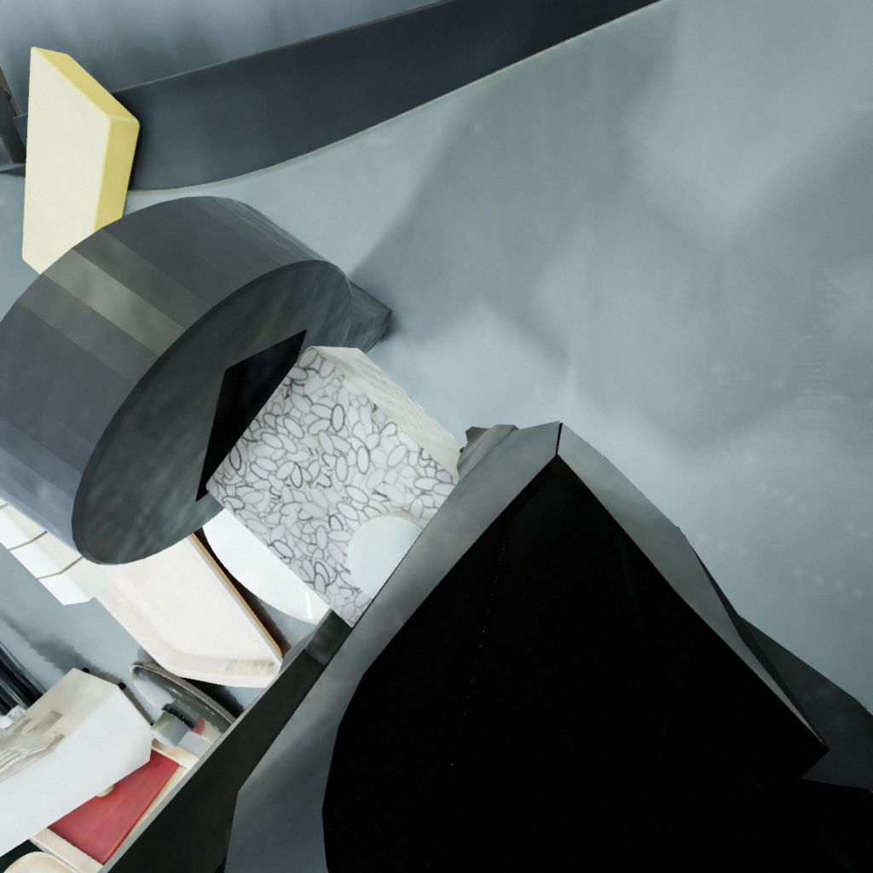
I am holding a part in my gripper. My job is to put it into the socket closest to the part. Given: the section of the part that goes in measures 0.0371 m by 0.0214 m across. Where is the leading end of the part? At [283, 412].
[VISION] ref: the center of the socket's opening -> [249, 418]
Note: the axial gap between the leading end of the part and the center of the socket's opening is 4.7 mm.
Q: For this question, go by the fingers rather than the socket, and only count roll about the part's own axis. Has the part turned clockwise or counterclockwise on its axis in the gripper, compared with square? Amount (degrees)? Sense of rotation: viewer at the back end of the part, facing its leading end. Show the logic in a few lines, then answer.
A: Across its leading end, its midline runs from [236, 473] to [335, 343]
Square in the fingers, that would run from [242, 471] to [331, 343]
So it's rolled about 6° clockwise
So: Clockwise, 6 deg

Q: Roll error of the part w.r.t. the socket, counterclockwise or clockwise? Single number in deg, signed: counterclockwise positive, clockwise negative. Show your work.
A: Across its leading end, its midline runs from [236, 473] to [335, 343]
Matched to the socket, that would run from [258, 462] to [315, 348]
So it's rolled about 21° clockwise
So: -21

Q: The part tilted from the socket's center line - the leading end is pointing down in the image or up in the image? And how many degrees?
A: Up, 8 deg

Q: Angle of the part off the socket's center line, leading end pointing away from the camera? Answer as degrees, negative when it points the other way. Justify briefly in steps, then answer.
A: If it were straight, the part would be seen about 72° from end-on
It's seen about 72° from end-on
Its back end leans 72 - 72 = 0°
So: 0

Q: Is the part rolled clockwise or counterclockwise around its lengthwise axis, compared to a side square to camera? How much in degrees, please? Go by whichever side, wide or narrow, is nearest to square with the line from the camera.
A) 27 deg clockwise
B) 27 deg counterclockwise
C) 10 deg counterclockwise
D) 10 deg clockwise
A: B

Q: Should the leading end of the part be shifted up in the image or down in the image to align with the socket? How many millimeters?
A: Down, 5.0 mm

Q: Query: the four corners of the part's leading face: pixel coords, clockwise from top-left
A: [309, 342], [356, 345], [264, 461], [201, 487]

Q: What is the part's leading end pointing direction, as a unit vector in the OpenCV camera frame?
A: [-0.73, -0.68, 0.03]

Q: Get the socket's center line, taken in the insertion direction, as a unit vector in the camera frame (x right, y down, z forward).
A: [-0.82, -0.58, 0.00]

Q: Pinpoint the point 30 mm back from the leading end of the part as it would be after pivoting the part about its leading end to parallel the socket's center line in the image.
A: [400, 495]

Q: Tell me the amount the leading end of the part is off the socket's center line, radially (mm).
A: 5.0 mm
